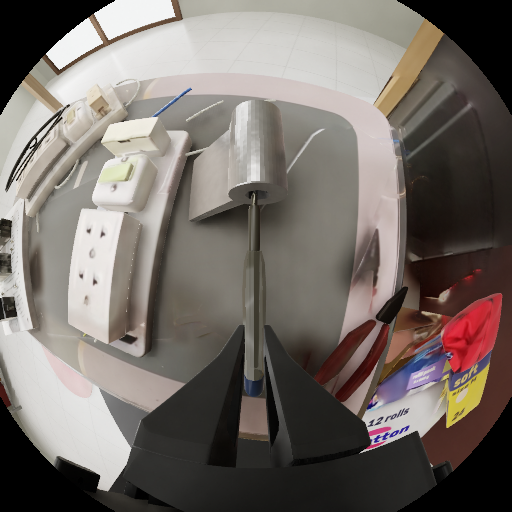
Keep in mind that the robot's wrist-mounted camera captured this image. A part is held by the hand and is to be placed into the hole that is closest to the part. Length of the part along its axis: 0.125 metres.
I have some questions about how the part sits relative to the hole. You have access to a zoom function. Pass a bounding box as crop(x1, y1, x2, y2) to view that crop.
crop(180, 130, 320, 270)
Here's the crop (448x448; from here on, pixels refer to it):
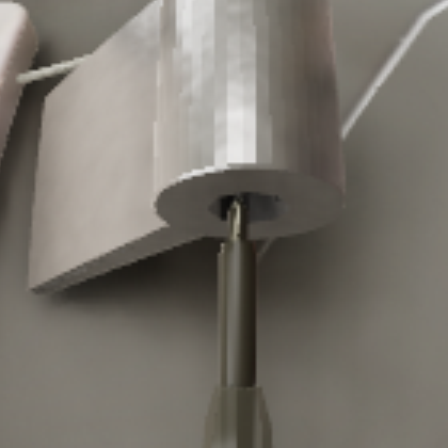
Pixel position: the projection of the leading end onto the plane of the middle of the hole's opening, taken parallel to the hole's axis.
[238, 189]
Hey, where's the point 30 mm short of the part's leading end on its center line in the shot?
[237, 385]
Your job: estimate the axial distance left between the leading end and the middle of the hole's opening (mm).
0.3 mm
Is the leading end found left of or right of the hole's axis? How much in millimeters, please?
left, 1.6 mm
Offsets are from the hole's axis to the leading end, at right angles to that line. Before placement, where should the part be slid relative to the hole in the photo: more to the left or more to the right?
It should be slid more to the right.
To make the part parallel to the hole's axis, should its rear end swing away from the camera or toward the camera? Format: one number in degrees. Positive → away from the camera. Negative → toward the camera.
-13
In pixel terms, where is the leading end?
[238, 191]
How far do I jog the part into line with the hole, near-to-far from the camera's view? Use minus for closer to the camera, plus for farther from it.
+7.9 mm
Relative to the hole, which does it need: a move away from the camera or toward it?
away
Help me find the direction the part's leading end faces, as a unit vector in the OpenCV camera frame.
[0.00, -0.99, -0.15]
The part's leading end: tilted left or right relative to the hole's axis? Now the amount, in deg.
right, 1°
